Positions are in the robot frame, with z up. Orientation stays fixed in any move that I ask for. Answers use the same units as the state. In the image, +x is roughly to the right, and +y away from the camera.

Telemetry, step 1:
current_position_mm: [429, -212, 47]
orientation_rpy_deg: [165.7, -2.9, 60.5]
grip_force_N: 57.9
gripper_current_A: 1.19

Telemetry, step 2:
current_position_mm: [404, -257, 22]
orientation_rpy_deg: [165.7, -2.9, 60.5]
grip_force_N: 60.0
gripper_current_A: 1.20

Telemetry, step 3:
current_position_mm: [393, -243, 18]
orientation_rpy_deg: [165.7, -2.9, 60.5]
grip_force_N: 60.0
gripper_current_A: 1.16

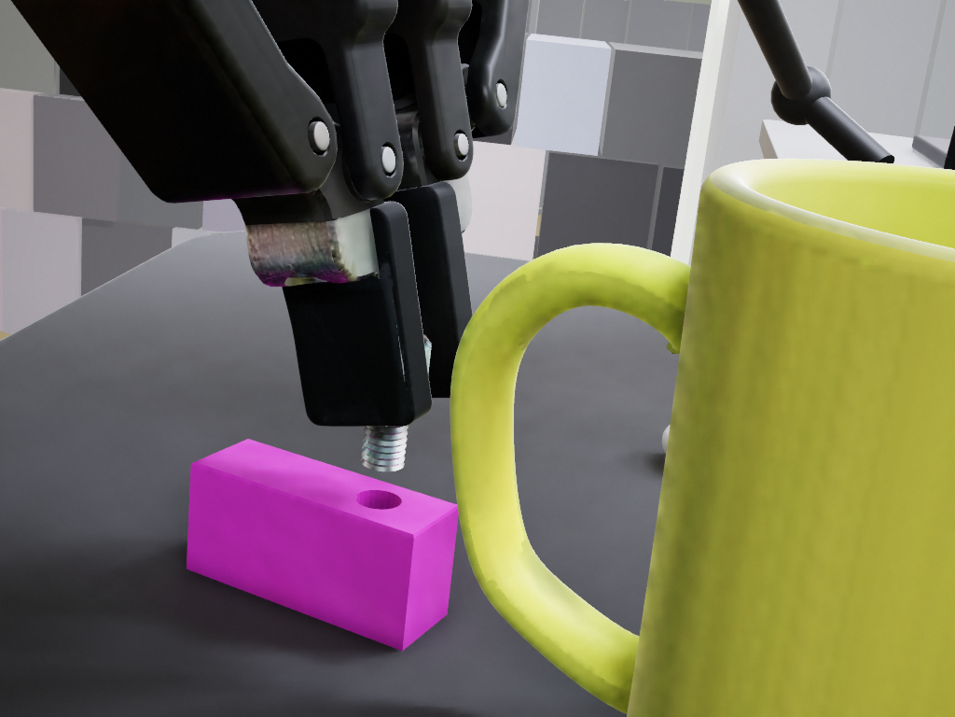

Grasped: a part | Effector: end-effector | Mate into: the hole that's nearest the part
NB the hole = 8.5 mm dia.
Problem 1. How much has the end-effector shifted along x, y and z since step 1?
[-36, -31, -29]

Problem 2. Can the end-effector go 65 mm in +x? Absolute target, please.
[458, -243, 18]
